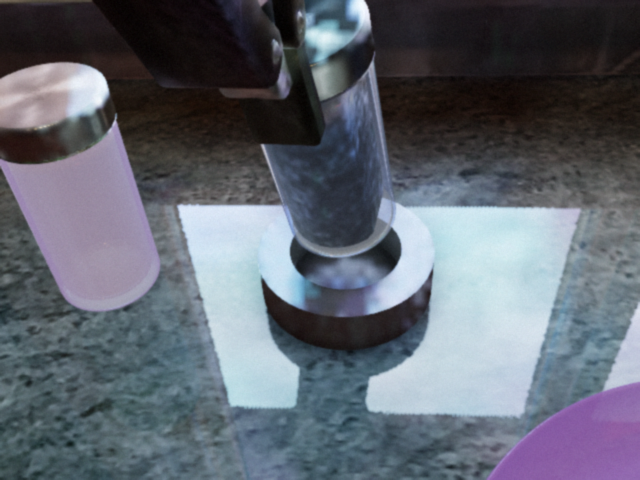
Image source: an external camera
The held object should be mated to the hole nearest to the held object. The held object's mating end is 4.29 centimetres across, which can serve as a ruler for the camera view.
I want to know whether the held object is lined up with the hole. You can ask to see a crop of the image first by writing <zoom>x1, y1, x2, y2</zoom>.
<zoom>190, 70, 500, 380</zoom>
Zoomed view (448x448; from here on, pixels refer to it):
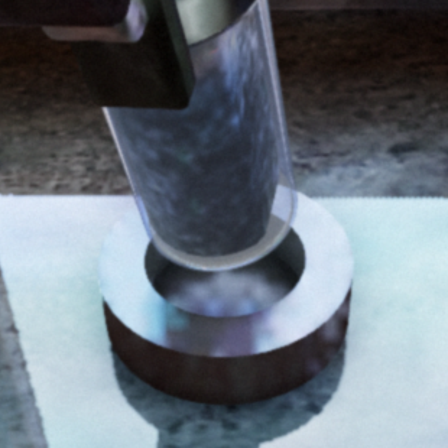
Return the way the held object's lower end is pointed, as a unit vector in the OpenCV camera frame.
[0.19, 0.60, 0.78]
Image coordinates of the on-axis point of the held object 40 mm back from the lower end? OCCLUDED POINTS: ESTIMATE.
[195, 111]
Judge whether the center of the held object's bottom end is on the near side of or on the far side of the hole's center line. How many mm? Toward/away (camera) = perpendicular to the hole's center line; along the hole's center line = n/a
far side, 9.2 mm
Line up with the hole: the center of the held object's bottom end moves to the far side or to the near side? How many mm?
near side, 9.2 mm
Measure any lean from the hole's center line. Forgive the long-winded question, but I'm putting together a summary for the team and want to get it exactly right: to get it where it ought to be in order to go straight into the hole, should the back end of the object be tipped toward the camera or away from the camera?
Away
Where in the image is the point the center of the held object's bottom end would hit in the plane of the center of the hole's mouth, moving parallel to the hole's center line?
[222, 234]
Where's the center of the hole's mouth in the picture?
[224, 257]
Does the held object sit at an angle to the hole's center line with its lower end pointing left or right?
right
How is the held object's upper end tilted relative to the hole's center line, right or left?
left
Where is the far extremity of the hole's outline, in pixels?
[222, 204]
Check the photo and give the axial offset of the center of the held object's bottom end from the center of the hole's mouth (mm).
7.8 mm
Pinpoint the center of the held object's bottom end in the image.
[221, 213]
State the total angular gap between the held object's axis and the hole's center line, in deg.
12°
